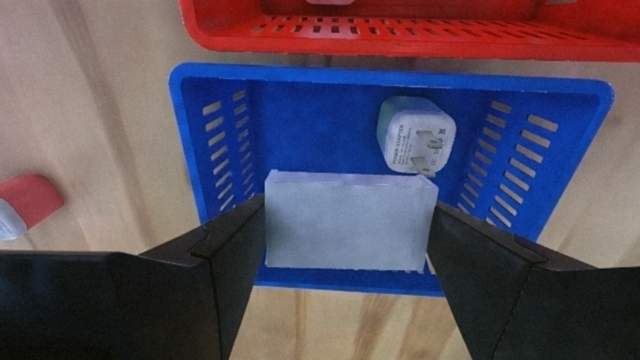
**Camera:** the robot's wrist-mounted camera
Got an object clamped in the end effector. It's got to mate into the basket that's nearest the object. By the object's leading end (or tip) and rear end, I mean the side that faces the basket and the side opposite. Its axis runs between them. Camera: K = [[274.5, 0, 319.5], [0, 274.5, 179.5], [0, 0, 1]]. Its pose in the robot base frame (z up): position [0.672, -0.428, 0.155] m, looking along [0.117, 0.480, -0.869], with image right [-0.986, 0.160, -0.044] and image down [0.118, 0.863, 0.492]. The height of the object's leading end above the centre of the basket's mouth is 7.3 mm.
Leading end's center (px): (344, 211)
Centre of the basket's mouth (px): (369, 207)
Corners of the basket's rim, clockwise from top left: (176, 75), (607, 93), (498, 296), (220, 279)
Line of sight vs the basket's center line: 35.9°
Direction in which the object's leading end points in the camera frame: [-0.02, -0.32, 0.95]
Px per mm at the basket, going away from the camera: 1.9
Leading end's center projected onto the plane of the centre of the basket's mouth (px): (344, 201)
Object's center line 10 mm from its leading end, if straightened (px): (345, 227)
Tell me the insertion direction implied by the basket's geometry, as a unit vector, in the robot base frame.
[0.00, 0.00, -1.00]
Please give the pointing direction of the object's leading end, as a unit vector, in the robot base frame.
[0.09, 0.18, -0.98]
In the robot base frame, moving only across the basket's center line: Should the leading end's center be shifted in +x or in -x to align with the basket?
-x
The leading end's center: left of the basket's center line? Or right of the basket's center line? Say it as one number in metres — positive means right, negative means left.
-0.010
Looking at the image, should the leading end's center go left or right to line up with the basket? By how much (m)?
Right, 0.010 m
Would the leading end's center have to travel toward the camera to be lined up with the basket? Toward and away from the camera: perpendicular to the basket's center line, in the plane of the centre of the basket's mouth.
No
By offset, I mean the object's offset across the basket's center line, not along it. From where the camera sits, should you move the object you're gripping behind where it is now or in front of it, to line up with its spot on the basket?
Behind
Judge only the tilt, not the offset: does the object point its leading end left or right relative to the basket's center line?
Left
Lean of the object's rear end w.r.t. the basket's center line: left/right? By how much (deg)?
Right, 5.5°
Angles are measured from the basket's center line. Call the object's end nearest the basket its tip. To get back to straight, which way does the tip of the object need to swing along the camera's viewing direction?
Toward the camera
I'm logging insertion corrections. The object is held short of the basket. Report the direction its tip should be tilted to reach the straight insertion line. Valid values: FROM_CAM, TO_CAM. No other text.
TO_CAM
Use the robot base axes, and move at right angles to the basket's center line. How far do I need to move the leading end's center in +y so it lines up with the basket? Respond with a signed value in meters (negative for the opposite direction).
0.005
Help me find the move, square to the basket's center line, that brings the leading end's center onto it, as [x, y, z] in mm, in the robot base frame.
[-10.4, 4.8, 0.0]
